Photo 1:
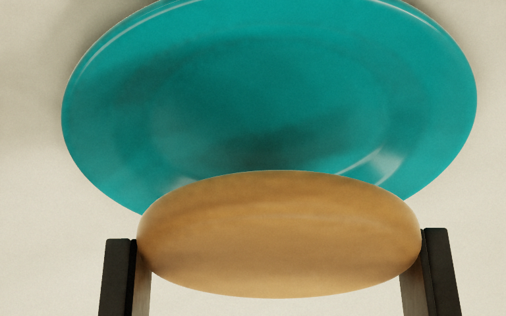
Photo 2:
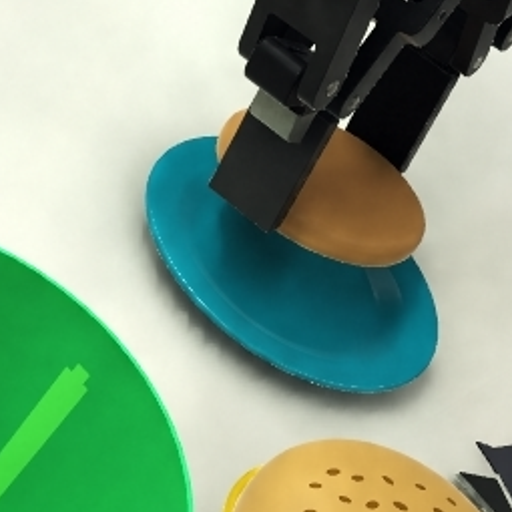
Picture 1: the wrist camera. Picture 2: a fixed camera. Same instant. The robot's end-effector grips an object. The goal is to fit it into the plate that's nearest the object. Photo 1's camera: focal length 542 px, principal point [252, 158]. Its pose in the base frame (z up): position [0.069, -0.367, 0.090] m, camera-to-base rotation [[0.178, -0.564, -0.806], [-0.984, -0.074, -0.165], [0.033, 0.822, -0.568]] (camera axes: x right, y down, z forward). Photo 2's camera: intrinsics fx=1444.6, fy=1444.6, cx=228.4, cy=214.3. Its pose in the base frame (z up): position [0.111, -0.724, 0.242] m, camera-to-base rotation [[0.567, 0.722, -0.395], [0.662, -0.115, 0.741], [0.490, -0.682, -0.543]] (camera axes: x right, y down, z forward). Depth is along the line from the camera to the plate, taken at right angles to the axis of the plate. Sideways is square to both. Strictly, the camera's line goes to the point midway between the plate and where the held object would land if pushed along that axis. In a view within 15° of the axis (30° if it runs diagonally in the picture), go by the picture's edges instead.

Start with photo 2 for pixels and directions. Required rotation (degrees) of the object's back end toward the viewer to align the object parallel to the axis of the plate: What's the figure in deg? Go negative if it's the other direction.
4
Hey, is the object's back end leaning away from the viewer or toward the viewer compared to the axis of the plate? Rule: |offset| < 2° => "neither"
Away
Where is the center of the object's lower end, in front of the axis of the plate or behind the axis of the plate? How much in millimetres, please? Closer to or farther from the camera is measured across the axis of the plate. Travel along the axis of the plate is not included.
Behind, 0.9 mm
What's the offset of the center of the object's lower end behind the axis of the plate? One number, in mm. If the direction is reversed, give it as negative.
0.9
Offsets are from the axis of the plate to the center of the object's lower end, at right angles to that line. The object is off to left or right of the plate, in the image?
Left
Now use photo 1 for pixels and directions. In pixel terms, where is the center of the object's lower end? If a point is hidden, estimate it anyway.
[277, 226]
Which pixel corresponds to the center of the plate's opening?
[270, 148]
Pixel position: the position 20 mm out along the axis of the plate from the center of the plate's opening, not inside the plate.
[275, 218]
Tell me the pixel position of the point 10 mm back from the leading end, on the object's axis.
[277, 266]
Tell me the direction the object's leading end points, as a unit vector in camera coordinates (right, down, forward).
[0.01, -0.88, 0.48]
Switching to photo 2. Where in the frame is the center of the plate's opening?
[297, 254]
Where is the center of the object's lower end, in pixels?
[313, 196]
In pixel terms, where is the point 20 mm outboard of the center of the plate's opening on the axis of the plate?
[332, 208]
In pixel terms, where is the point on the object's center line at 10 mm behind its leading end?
[330, 170]
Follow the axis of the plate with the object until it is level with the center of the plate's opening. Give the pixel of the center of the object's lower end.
[281, 239]
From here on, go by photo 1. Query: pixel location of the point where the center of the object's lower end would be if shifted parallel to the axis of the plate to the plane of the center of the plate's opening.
[272, 162]
